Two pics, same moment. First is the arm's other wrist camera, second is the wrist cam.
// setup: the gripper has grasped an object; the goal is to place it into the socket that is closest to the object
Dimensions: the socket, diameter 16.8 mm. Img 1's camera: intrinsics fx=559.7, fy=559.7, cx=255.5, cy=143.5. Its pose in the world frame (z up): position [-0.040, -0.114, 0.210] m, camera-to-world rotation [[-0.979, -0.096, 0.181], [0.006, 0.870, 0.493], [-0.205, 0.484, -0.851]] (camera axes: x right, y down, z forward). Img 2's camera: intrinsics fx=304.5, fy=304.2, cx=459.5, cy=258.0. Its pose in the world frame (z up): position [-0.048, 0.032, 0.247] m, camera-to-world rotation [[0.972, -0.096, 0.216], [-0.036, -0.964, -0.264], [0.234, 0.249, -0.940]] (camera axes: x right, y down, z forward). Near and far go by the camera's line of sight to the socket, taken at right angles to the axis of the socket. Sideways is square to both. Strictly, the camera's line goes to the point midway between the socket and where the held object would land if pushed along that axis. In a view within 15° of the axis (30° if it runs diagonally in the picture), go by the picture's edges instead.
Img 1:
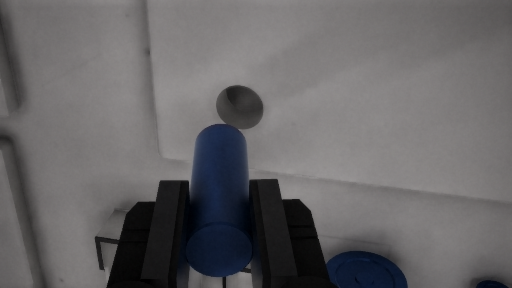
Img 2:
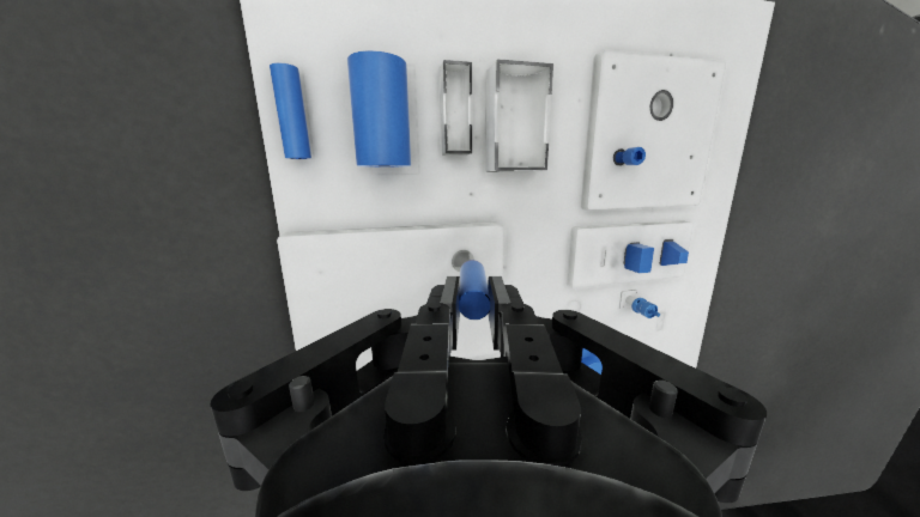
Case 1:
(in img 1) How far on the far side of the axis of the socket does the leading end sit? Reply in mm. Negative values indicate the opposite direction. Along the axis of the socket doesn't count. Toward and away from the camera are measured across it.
0.0
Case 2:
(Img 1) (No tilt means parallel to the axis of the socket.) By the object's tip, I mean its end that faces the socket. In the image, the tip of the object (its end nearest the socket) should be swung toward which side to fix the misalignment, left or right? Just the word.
right
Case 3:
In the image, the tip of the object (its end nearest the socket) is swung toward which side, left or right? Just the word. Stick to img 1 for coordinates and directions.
left
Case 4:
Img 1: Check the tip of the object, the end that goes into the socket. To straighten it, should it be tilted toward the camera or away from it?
Toward the camera
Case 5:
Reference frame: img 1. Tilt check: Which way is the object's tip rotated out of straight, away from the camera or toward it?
The tip is rotated 8° away from the camera.
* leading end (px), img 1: [220, 146]
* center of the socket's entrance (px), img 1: [239, 108]
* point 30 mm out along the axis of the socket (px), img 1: [216, 150]
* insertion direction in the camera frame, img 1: [0.20, -0.48, 0.85]
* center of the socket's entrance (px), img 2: [462, 261]
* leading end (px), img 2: [472, 271]
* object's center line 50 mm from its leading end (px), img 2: [473, 305]
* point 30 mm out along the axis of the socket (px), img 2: [474, 273]
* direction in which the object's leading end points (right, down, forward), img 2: [0.03, -0.29, 0.96]
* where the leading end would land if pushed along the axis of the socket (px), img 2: [462, 260]
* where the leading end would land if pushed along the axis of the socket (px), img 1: [240, 108]
